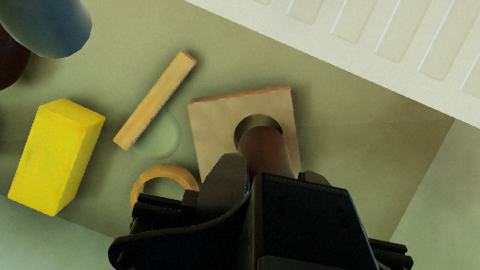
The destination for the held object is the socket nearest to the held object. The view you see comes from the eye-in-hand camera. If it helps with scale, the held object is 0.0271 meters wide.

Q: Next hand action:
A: Swing the held object's tail end 2 deg to the left and 5 deg toward the top of the picture, pivoting on its leading end. Move the held object 2 mm to the left and 4 mm toward the top of the picture. Then guide it straight in.

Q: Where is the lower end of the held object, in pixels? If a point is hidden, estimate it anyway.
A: [262, 148]

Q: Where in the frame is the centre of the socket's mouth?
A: [258, 138]

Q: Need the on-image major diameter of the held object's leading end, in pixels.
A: 48 px

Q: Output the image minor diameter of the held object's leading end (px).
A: 45 px

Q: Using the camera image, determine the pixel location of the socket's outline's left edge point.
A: [233, 138]

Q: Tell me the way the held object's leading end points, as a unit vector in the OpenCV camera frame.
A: [-0.02, -0.30, 0.95]

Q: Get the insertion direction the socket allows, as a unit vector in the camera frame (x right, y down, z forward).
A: [0.02, -0.22, 0.98]

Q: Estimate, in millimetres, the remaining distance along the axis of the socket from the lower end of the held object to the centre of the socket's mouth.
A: Can't tell exactly when looking along the axis: about 0 to 24 mm. A side view would settle it.

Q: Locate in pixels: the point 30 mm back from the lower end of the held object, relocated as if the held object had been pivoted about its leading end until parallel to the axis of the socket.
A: [262, 164]
